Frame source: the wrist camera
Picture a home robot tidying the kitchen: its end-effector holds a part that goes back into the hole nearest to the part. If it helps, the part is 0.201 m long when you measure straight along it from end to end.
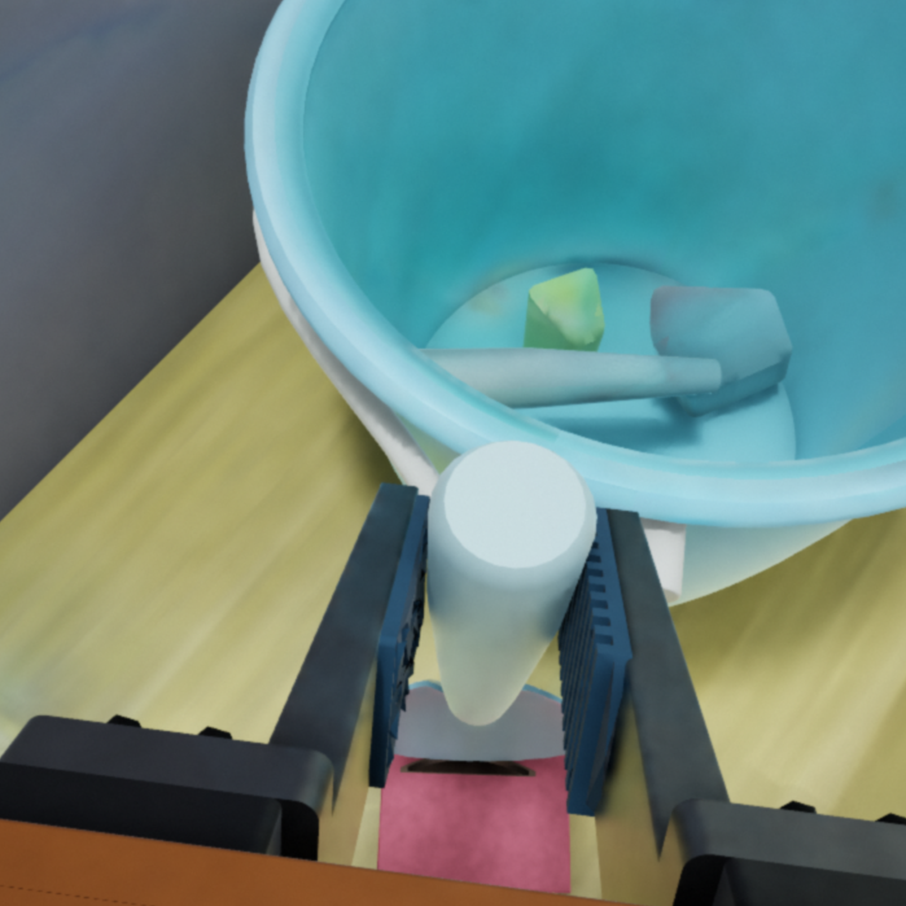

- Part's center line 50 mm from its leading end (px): [467, 723]
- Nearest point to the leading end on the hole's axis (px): [468, 760]
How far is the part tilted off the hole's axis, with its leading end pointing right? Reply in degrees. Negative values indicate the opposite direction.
-1
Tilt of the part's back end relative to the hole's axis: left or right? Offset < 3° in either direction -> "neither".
neither
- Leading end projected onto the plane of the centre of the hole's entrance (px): [461, 762]
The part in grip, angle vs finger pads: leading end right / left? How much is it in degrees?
0°
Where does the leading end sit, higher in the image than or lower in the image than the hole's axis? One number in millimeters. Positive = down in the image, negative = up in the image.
0
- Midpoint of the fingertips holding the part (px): [500, 565]
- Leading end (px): [462, 758]
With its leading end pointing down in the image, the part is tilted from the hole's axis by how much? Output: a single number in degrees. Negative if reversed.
5
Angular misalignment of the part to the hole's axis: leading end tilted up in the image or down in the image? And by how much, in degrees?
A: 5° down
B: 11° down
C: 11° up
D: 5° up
A
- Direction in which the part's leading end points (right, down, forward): [-0.01, 0.45, 0.90]
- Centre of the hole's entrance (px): [468, 763]
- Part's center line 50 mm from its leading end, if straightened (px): [464, 737]
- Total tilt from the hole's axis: 5°
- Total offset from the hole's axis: 2 mm
